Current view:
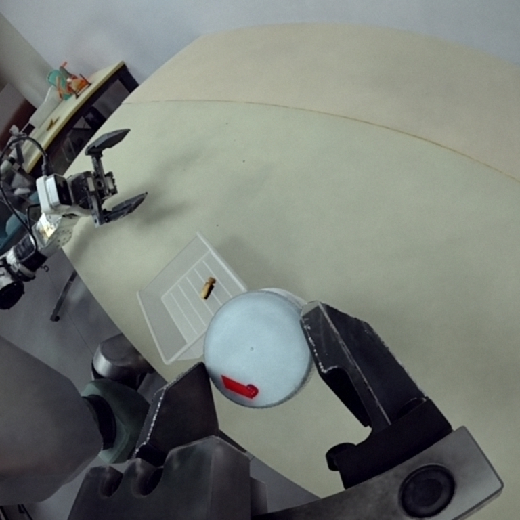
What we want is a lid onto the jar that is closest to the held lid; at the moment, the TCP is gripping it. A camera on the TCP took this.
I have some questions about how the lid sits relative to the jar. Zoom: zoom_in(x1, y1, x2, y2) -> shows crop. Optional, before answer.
zoom_in(170, 210, 410, 450)
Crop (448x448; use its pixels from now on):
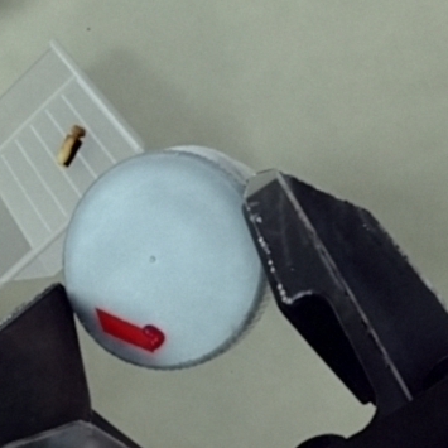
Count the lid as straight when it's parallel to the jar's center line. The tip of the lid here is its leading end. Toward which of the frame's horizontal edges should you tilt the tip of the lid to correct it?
Toward the bottom edge
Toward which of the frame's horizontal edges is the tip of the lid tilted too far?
Toward the top edge
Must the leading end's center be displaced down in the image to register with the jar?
no
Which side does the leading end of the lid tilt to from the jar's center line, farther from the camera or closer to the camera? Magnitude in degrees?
5° closer
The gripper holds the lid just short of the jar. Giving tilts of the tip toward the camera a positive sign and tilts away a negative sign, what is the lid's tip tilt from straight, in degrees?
+5°
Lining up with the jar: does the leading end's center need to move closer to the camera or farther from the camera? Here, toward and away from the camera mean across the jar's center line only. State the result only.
farther
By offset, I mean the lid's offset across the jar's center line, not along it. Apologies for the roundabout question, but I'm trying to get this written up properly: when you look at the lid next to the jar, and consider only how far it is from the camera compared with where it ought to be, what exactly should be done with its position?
Move it farther from the camera
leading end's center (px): [170, 260]
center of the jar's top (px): [179, 223]
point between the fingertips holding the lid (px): [156, 252]
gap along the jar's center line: 17.0 mm
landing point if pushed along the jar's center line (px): [190, 263]
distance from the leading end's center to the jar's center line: 11.3 mm
